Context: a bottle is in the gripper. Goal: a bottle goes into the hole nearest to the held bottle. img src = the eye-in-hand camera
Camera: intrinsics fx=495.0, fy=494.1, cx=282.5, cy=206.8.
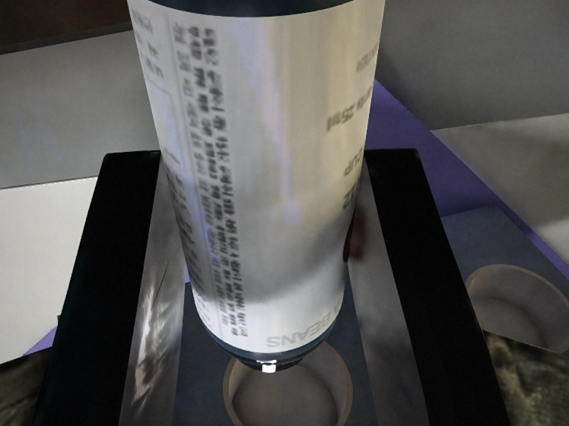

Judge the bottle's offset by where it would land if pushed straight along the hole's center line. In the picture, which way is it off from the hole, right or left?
left
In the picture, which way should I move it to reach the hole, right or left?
right
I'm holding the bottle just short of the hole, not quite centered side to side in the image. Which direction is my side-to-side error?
Leftward.
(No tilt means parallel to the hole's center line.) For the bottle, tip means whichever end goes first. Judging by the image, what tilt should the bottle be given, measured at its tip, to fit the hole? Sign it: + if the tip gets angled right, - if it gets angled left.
-4°
